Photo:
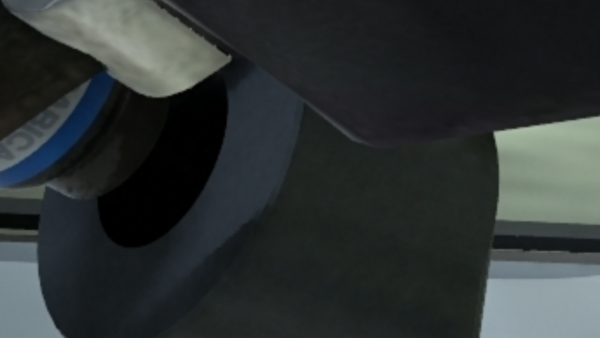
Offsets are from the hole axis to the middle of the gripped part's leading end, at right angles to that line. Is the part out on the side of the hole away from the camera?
No
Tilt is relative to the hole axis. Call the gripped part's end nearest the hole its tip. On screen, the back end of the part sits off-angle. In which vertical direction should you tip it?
Down
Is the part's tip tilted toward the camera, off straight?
No.
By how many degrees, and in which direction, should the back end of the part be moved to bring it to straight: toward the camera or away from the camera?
7°, away from the camera
